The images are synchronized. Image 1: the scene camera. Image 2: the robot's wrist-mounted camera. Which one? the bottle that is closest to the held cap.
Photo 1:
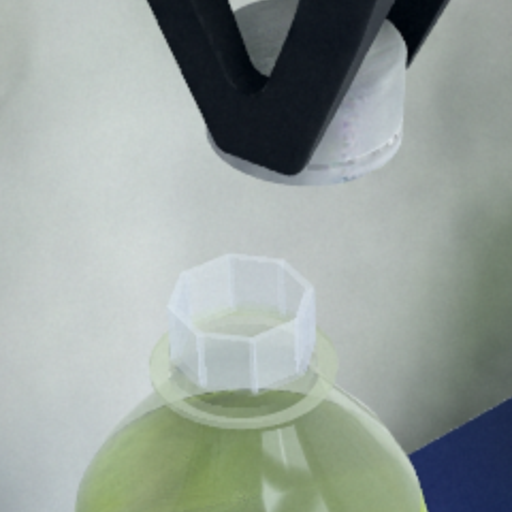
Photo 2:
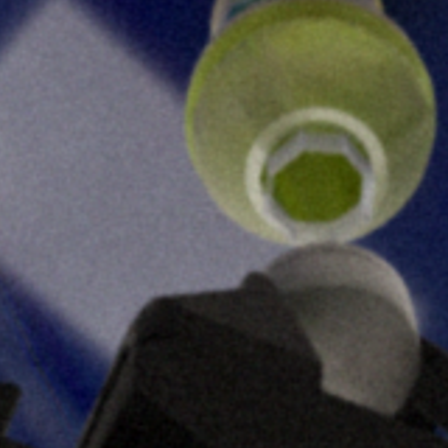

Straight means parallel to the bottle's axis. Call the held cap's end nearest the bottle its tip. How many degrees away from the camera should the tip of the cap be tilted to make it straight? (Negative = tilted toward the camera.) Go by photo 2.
4°
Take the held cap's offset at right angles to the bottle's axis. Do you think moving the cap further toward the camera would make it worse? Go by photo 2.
No
